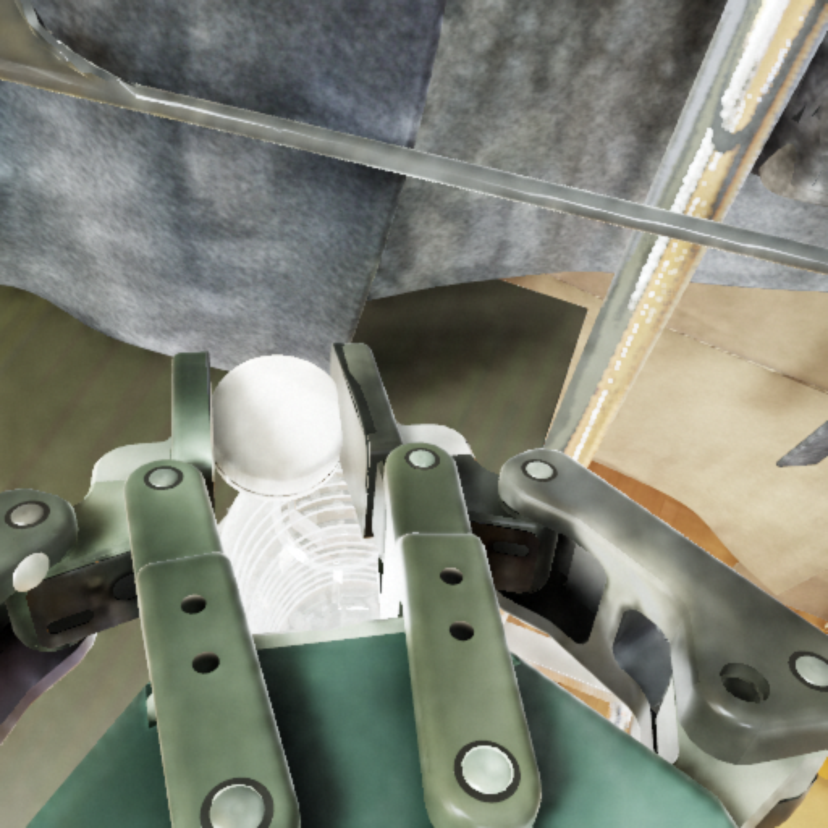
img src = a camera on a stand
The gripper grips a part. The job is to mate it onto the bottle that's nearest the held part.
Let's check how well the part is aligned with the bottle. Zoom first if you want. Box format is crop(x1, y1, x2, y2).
crop(80, 220, 440, 580)
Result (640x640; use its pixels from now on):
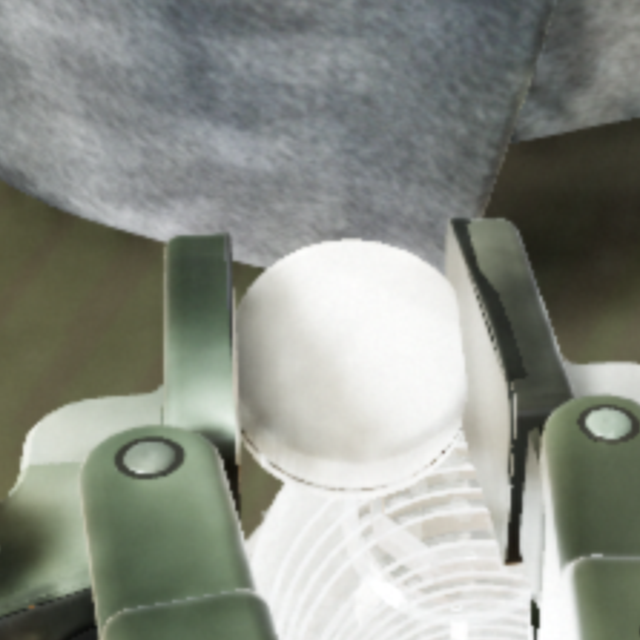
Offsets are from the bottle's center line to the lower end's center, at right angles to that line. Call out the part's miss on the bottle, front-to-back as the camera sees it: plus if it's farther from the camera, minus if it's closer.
+11.0 mm
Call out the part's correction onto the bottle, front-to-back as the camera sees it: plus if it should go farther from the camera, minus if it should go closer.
-11.0 mm
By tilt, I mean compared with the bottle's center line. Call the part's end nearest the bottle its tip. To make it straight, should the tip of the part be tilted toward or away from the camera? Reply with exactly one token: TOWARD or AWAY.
TOWARD
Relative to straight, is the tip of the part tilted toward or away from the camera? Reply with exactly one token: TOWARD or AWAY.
AWAY
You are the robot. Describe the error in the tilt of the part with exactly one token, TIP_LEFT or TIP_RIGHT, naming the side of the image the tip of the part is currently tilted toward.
TIP_LEFT
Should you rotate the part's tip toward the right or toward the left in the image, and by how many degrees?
Toward the right, 7.0°
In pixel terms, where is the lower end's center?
(351, 386)
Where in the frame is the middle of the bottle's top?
(457, 472)
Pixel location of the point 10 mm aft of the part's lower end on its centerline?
(354, 351)
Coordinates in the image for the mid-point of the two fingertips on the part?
(346, 298)
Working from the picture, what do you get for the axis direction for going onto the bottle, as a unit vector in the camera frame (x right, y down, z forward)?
[-0.05, 0.48, 0.88]
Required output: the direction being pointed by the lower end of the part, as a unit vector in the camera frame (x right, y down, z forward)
[-0.18, 0.43, 0.89]
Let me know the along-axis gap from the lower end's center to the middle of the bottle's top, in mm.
5.1 mm
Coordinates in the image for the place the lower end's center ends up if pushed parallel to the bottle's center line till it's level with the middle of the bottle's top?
(355, 405)
